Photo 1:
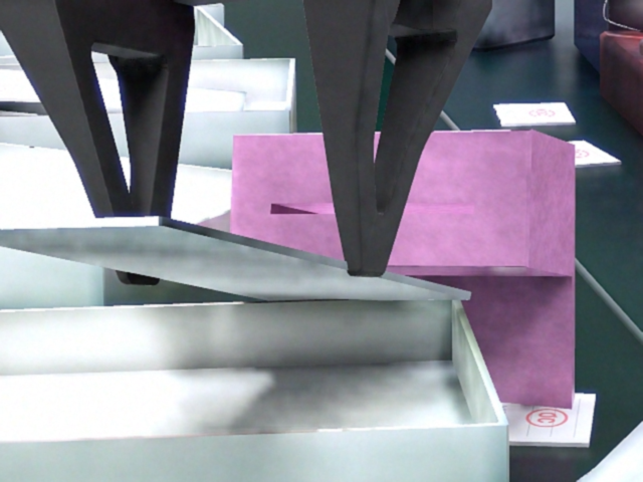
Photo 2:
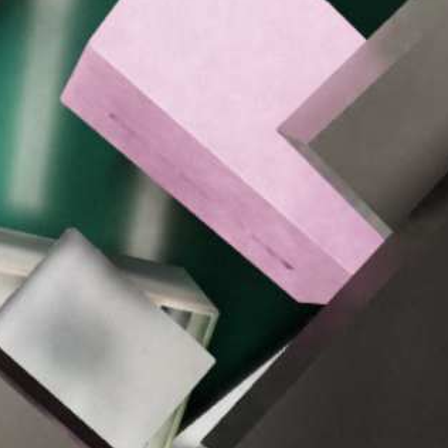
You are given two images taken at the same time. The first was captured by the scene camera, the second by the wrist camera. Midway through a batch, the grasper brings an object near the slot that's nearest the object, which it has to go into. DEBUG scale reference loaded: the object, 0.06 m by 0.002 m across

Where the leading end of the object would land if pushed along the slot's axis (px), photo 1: (403, 301)
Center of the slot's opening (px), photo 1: (370, 208)
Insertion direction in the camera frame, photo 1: [0.39, 0.07, 0.92]
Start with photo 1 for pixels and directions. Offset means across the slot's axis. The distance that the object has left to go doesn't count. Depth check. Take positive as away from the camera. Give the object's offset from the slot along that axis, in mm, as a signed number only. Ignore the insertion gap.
-15
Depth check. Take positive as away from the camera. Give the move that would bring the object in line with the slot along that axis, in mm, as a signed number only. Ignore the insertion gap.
+15
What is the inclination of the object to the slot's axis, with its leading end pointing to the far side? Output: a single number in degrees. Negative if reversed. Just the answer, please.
-5
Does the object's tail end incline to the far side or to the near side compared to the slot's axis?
Far side
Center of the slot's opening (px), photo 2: (204, 194)
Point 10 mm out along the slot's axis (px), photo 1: (357, 205)
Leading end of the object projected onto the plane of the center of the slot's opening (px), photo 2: (194, 229)
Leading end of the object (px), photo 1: (369, 296)
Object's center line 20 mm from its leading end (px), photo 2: (101, 345)
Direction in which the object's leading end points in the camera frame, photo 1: [0.46, 0.12, 0.88]
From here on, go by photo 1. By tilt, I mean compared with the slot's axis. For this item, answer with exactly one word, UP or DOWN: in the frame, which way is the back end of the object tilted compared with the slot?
UP
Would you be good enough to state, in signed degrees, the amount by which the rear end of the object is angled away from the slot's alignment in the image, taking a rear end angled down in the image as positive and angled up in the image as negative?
-2°
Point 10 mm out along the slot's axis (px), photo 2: (179, 226)
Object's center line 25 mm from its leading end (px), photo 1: (327, 287)
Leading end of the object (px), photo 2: (145, 294)
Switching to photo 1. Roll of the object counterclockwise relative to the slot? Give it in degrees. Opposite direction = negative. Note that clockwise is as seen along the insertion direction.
+1
